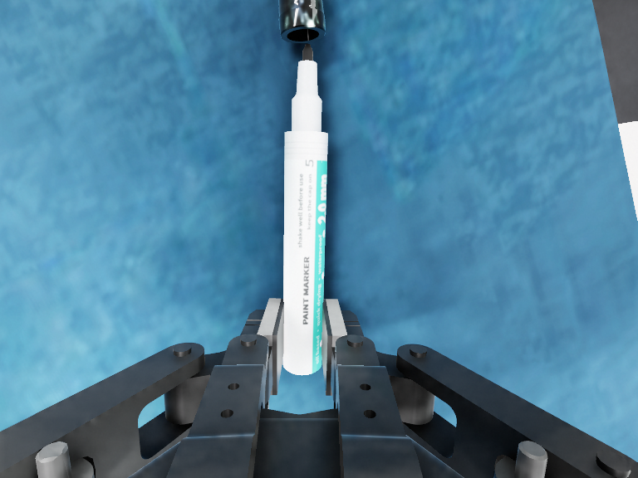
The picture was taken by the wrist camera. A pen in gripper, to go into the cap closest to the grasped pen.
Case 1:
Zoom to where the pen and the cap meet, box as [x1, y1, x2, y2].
[250, 20, 360, 130]
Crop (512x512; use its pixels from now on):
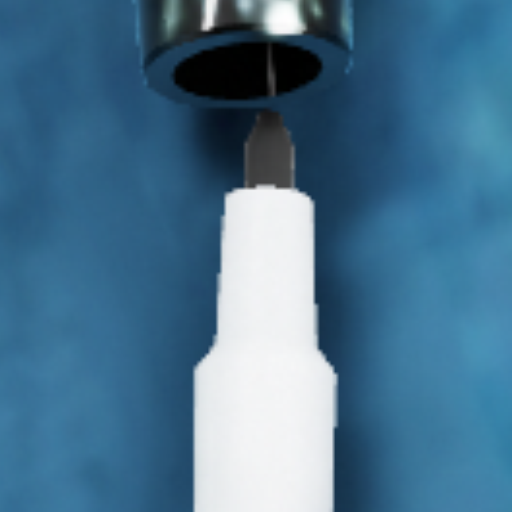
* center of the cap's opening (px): (247, 72)
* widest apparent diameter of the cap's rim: 149 px
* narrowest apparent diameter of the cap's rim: 57 px
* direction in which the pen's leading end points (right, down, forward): [0.02, -0.98, -0.17]
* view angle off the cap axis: 71 deg
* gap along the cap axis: 2.4 mm
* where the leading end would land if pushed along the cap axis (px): (267, 79)
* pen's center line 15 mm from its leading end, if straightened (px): (285, 312)
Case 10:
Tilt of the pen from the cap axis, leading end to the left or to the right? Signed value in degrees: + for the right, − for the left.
6
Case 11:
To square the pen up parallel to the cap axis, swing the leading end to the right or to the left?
left
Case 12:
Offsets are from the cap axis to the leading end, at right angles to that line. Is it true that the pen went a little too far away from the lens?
Yes
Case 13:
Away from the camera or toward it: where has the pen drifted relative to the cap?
Away from it
